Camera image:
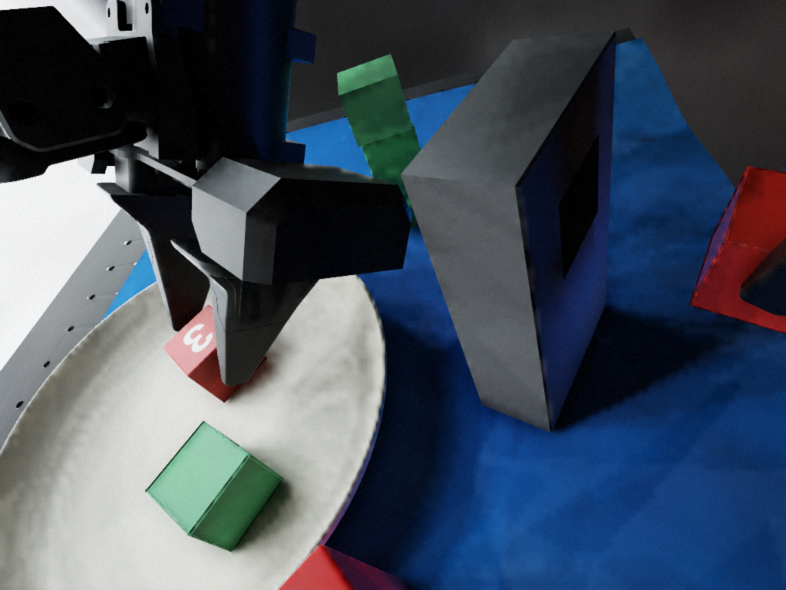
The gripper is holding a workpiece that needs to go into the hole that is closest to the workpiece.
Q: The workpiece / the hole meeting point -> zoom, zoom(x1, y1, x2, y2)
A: zoom(426, 30, 786, 390)
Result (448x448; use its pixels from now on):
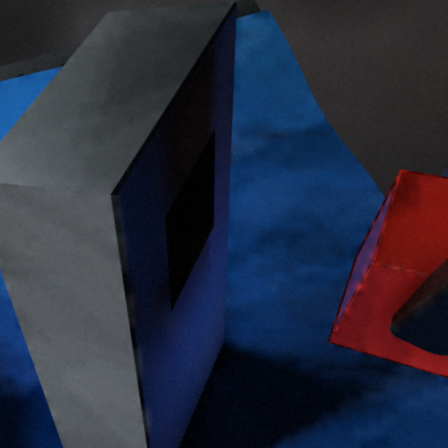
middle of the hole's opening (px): [192, 222]
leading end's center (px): [362, 258]
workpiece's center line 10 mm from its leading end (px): [415, 270]
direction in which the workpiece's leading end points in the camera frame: [-0.83, -0.33, 0.45]
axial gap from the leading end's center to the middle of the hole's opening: 32.5 mm
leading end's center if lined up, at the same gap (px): [364, 243]
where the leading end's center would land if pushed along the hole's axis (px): [211, 238]

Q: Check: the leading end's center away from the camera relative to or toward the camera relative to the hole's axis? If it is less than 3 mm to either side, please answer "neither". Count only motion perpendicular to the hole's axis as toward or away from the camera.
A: away

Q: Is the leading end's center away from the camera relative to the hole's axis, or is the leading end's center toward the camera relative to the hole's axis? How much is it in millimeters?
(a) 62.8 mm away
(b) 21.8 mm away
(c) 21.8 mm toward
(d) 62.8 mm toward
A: b

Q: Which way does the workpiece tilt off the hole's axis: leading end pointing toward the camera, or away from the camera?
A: toward

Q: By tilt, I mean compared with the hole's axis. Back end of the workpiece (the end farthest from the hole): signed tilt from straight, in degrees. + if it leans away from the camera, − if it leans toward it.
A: 5°

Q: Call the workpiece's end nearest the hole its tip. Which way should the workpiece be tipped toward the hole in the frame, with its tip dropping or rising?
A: dropping
